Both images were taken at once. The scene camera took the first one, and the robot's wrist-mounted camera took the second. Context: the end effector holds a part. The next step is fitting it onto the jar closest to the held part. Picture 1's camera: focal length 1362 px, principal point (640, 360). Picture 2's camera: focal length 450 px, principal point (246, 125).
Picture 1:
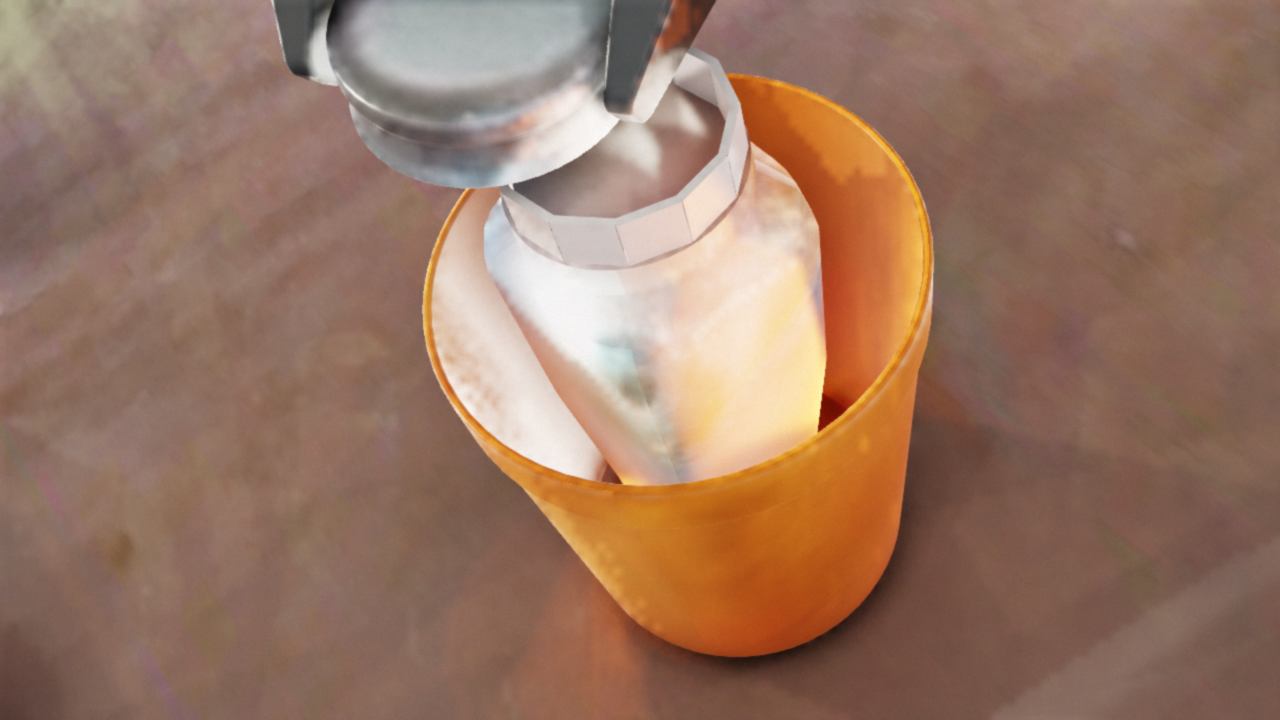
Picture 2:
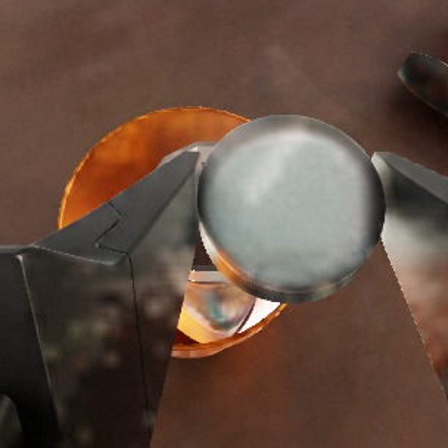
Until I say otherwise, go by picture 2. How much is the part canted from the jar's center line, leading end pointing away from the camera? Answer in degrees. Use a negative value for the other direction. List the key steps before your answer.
Leading end at (285, 213)
10 mm back along its center line: (290, 195)
If it were straight, that would be at (293, 195)
The difference has a component of 1.0 px toward the camera
At about 4.01 px/mm, that's 1.0 / 4.01 = 0.2 mm
Its rear end leans asin(0.2 / 10) = 1° that way, so its leading end points away from the camera
Final answer: 1
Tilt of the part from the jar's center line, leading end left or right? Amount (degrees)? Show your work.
Leading end at (285, 213)
10 mm back along its center line: (290, 195)
If it were straight, that would be at (293, 195)
The difference has a component of 2.9 px left
At about 4.48 px/mm, that's 2.9 / 4.48 = 0.6 mm
Its rear end leans asin(0.6 / 10) = 3° that way, so its leading end points right
Final answer: right, 3°
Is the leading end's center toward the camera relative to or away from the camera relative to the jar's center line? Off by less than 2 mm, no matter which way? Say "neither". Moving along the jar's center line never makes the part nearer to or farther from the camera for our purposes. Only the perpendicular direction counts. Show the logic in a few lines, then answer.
Picture 2: leading end at (285, 213), jar at (212, 201)
Picture 1: leading end at (495, 74), jar at (611, 125)
Let g be the gap along the axis, d the offset away from picture 2's camera, and s the offset to the right in picture 2
s ≈ 18.3 mm
In picture 2 it looks -1.7 mm out along the axis: 0.41 g + 0.89 d - 0.18 s = -1.7
In picture 1 it looks 11.7 mm out along the axis: 0.7 g - 0.54 d + 0.47 s = 11.7
Solving: g = 4.3 mm, d = -0.2 mm
Final answer: neither
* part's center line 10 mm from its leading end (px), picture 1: (479, 21)
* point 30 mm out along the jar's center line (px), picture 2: (217, 138)
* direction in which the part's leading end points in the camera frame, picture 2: [-0.02, 0.55, 0.84]
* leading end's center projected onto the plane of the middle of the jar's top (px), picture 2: (283, 219)
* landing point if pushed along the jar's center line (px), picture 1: (503, 94)
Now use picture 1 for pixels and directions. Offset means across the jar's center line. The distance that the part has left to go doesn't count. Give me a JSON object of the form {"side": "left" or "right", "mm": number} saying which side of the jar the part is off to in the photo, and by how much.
{"side": "left", "mm": 13.0}
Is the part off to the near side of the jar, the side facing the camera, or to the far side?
far
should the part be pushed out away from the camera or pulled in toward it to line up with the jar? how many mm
pulled in toward the camera, 12.9 mm
